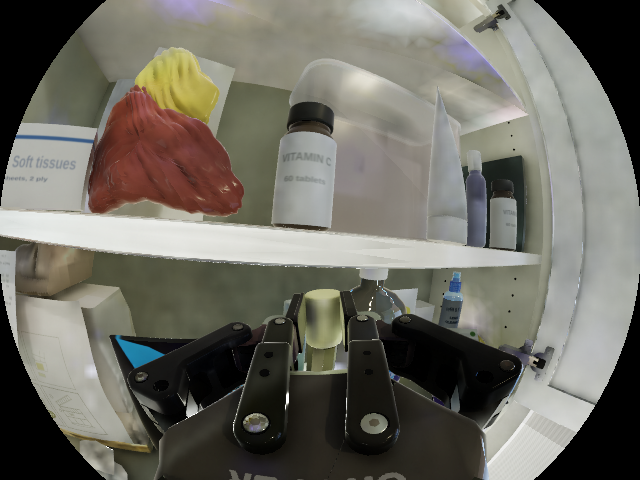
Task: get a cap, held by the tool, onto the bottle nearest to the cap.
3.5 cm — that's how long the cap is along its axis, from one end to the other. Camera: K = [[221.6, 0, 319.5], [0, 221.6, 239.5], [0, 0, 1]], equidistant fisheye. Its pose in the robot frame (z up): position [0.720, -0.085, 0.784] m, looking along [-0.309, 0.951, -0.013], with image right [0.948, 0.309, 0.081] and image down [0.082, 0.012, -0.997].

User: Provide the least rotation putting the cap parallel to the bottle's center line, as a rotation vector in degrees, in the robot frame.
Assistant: [-3, 6, 0]
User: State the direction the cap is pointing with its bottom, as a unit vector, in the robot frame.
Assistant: [0.11, 0.06, -0.99]
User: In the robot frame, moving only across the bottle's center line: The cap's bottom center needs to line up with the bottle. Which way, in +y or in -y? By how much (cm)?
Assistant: 0.17 cm +y
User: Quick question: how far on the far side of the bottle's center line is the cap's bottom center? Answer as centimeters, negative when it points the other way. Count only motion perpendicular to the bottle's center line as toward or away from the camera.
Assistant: -0.20
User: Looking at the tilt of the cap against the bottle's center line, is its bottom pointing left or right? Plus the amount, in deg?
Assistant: 7° right
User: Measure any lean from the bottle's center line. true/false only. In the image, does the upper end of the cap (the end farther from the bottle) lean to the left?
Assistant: true
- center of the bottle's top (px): (323, 342)
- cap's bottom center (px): (324, 340)
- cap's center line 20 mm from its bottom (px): (322, 314)
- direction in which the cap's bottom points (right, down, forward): [0.04, 1.00, 0.04]
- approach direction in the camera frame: [-0.08, 1.00, 0.01]
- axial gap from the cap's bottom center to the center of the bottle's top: 0.28 cm
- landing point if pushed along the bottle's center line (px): (323, 344)
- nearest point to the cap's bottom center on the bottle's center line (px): (323, 339)
